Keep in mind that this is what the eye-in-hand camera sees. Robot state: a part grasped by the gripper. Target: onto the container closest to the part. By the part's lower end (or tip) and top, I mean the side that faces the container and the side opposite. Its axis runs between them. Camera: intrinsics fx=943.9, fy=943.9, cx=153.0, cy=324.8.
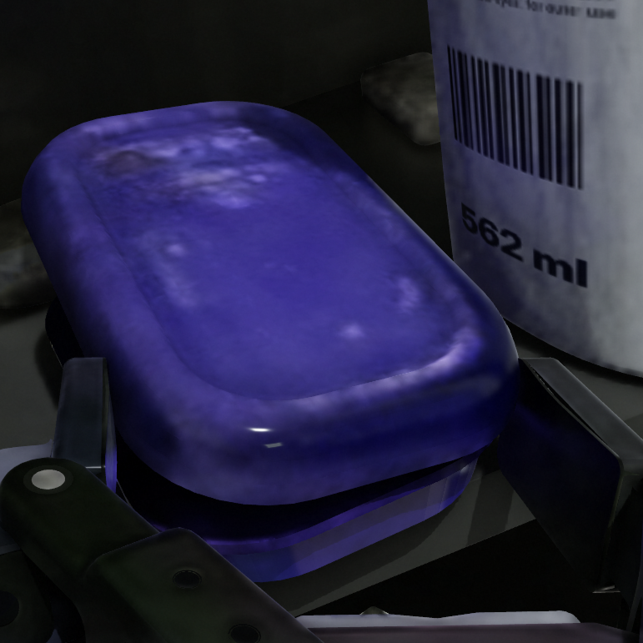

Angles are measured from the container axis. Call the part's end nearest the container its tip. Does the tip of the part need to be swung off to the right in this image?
Yes.
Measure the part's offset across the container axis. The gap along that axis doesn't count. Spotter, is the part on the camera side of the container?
Yes
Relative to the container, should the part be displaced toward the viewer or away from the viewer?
Away from the viewer
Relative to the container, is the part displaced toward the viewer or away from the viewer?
Toward the viewer
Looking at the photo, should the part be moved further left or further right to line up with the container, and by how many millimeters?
Further left, 3.2 mm
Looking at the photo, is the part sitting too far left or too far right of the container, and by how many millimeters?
Too far right, 3.2 mm
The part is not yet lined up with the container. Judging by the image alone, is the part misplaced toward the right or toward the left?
Toward the right
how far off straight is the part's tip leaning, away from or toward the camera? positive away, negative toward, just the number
+8°
